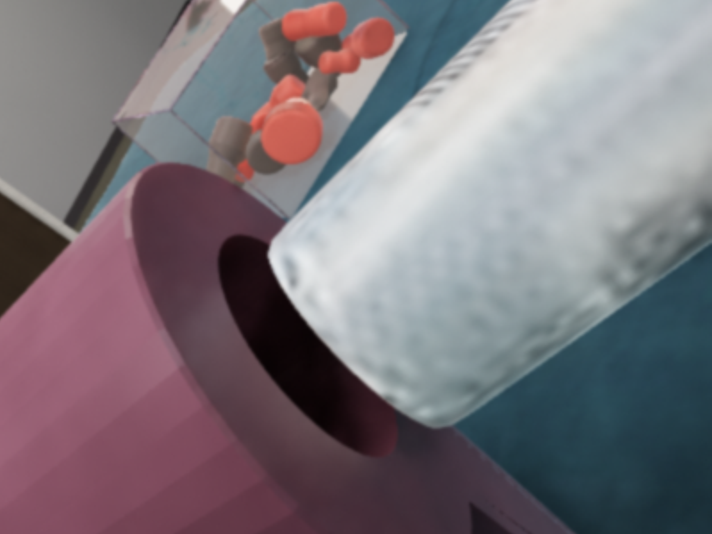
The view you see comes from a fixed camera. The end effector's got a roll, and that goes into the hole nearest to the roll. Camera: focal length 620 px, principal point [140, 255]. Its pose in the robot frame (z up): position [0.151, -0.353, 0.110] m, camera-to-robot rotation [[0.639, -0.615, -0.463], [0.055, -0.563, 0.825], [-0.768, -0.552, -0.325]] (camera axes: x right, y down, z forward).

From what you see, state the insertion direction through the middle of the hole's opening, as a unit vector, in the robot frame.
[-1.00, 0.00, 0.00]
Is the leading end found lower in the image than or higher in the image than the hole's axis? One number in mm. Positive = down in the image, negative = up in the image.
3.1
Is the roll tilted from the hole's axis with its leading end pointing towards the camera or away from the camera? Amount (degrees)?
7° towards
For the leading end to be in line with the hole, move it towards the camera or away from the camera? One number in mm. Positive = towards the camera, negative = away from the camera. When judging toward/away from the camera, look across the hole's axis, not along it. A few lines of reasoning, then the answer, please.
Leading end at [349, 332], hole at [309, 334]
Gap along the axis ≈ 4.2 mm
Pushed straight in, it lands at [326, 348]
Its miss has a component of 5.3 px away from the camera
Scale that way ≈ 2.4 px/mm
Offset = 5.3 / 2.4 = 2.2 mm
Answer: 2.2
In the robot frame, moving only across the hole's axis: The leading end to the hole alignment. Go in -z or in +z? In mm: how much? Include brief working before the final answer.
Move down in the image ≈ -3.1 mm, along [0.00, -0.63, -0.77]
Move away from the camera ≈ -2.2 mm, along [0.00, 0.77, -0.63]
z: -3.1 × -0.77 + -2.2 × -0.63 = 3.8 mm
Answer: 3.8 mm +z
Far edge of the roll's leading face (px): [365, 320]
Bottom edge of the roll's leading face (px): [441, 428]
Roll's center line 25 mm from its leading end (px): [491, 208]
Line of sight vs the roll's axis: 79°
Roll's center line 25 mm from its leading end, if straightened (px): [506, 223]
